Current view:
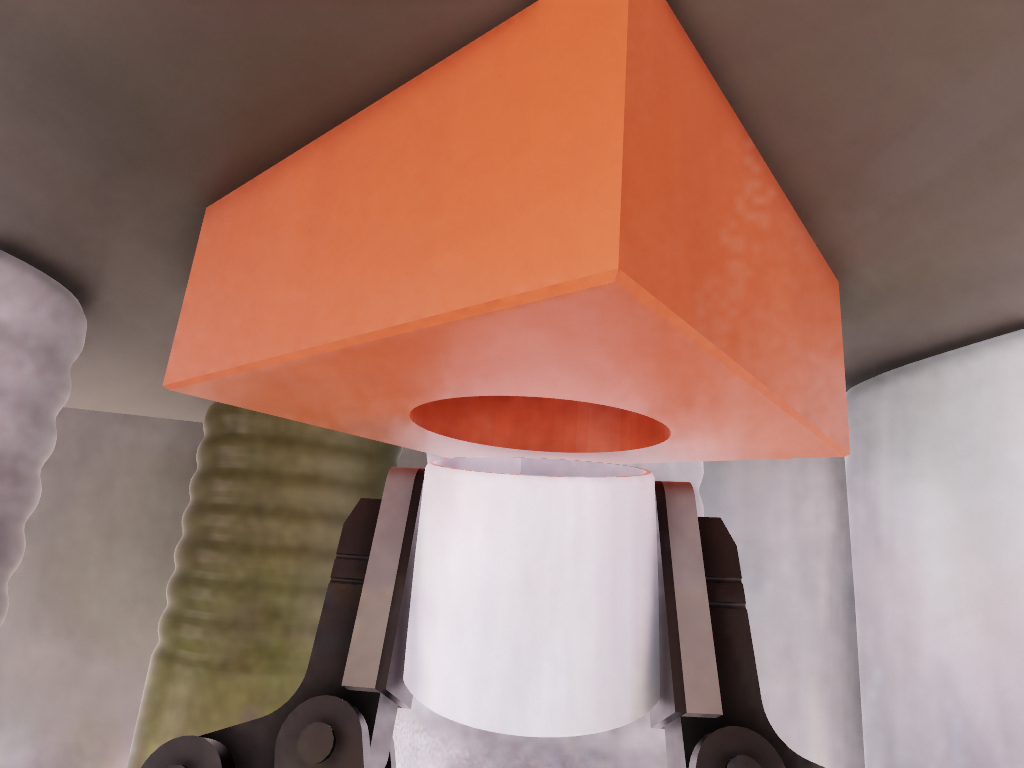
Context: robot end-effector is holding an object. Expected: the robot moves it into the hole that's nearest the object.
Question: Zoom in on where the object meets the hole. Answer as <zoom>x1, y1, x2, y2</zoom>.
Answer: <zoom>200, 250, 710, 760</zoom>
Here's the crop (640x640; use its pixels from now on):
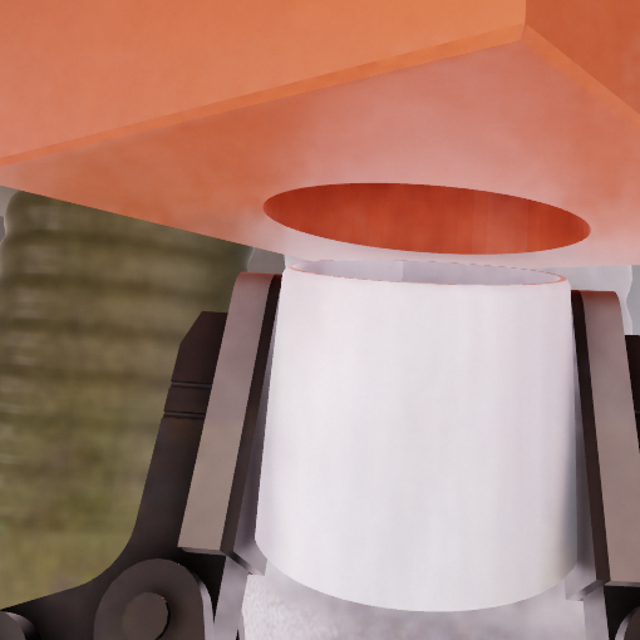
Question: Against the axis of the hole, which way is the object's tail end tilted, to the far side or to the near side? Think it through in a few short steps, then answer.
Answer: If it were straight, the object would be seen about 82° from end-on
It's seen about 95° from end-on
Its tail end leans 95 - 82 = 13° to the far side, so its leading end points to the near side
Answer: Far side
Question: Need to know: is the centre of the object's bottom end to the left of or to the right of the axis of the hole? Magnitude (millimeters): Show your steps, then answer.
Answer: Leading end at [425, 270], hole at [424, 225]
Gap along the axis ≈ 5.6 mm
Pushed straight in, it lands at [428, 230]
Its miss has a component of 4.1 px right
Scale that way ≈ 7.15 px/mm
Offset = 4.1 / 7.15 = 0.6 mm
Answer: Right, 0.6 mm
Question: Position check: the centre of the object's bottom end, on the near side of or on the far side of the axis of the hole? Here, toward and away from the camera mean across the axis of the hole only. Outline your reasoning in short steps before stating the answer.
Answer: Leading end at [425, 270], hole at [424, 225]
Gap along the axis ≈ 5.6 mm
Pushed straight in, it lands at [428, 230]
Its miss has a component of 5.2 px to the far side
Scale that way ≈ 1.42 px/mm
Offset = 5.2 / 1.42 = 3.7 mm
Answer: Far side
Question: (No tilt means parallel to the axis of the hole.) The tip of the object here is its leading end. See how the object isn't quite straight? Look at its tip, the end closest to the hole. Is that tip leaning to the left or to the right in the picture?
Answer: Left
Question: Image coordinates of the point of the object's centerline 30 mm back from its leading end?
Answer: [416, 487]
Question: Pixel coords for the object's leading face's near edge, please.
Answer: [426, 284]
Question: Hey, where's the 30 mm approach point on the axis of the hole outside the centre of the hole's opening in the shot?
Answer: [407, 456]
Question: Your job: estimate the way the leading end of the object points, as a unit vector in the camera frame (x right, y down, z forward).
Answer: [0.04, -1.00, 0.05]
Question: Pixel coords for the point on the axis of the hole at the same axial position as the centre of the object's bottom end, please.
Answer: [421, 265]
